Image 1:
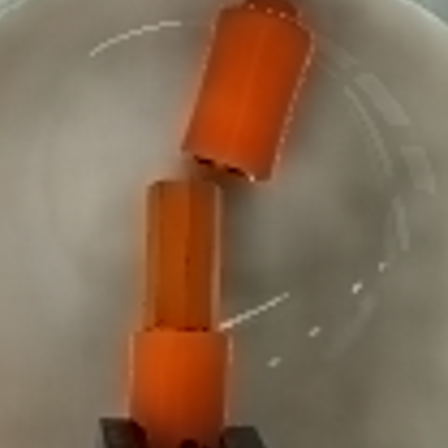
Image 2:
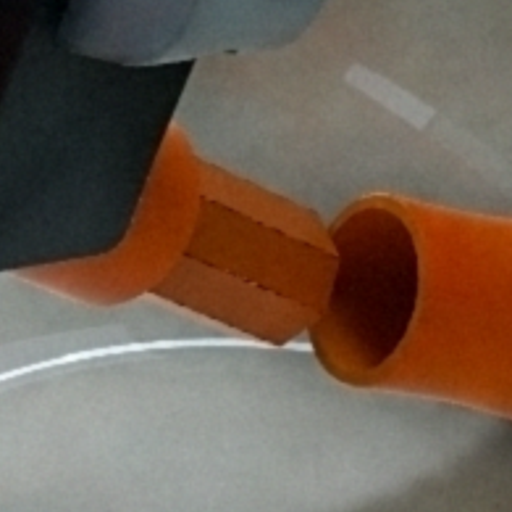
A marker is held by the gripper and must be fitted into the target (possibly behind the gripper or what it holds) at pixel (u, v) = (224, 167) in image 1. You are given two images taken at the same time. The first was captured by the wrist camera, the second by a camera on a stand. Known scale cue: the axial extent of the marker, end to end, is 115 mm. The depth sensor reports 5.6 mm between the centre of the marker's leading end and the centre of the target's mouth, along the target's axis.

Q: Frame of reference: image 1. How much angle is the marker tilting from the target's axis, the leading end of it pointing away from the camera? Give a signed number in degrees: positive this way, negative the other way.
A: 13

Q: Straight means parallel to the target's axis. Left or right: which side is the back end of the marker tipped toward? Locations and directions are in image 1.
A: Right

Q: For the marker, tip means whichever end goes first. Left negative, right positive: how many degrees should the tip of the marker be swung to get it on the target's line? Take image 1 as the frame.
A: 15°

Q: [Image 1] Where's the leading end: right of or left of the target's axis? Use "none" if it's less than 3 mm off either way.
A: left

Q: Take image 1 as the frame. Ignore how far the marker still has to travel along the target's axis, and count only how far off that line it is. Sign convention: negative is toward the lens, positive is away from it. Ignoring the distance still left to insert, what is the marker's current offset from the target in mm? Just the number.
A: 2.0

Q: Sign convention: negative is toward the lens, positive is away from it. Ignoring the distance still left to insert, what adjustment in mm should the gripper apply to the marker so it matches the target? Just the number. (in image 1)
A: -2.0

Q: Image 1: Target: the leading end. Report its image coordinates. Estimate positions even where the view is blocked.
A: [185, 187]

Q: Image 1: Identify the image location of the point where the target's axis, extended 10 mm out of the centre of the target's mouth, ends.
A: [208, 220]

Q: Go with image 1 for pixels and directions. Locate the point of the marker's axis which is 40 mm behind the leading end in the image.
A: [177, 407]

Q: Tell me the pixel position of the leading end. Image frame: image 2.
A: [276, 275]

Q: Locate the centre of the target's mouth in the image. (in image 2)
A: [365, 290]

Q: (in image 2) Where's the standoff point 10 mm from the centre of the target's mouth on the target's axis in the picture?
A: [278, 273]

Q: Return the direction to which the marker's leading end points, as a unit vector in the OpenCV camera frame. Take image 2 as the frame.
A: [0.51, 0.22, 0.83]

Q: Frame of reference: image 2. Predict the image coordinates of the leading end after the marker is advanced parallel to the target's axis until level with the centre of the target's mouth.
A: [324, 284]

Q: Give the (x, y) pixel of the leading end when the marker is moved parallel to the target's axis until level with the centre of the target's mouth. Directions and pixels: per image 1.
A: [194, 158]
